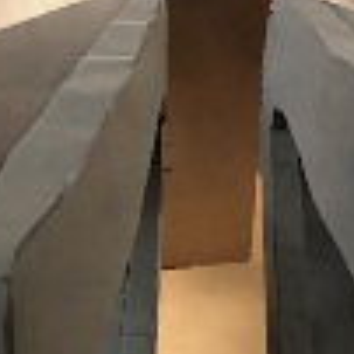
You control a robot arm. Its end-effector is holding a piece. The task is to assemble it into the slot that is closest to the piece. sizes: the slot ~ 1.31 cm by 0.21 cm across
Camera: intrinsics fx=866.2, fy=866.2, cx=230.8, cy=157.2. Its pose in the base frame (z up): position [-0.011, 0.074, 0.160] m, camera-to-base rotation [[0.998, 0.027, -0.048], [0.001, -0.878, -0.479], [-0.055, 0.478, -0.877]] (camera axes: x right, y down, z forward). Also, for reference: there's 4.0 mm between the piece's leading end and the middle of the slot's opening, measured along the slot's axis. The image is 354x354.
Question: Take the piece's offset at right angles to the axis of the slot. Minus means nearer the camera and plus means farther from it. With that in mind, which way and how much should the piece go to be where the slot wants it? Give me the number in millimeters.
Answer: +4 mm
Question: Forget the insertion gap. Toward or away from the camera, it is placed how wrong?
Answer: Too much toward the camera
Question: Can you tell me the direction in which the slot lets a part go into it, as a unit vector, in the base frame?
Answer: [0.15, -0.94, -0.29]
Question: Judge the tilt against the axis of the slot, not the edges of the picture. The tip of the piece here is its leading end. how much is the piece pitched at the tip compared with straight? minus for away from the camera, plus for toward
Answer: -6.6°
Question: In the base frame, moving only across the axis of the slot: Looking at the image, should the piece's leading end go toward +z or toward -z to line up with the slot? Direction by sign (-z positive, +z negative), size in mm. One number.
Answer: 3
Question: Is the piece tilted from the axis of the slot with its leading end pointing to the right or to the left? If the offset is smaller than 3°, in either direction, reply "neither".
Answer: Left
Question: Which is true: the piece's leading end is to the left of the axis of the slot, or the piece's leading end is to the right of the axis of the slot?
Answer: Right
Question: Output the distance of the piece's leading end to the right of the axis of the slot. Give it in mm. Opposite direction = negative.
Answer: 2
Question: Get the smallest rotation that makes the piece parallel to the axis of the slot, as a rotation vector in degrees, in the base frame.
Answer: [-3, -4, 11]
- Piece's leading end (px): (203, 261)
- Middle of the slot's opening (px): (190, 261)
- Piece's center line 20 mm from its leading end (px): (206, 159)
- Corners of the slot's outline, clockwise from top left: (143, 260), (237, 250), (237, 262), (142, 272)
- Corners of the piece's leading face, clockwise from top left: (157, 259), (249, 256), (250, 262), (157, 266)
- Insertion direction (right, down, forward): [0.17, 0.70, 0.70]
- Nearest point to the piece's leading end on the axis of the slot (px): (184, 243)
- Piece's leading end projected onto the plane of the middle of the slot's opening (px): (209, 279)
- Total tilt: 12.3°
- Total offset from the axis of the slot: 4 mm
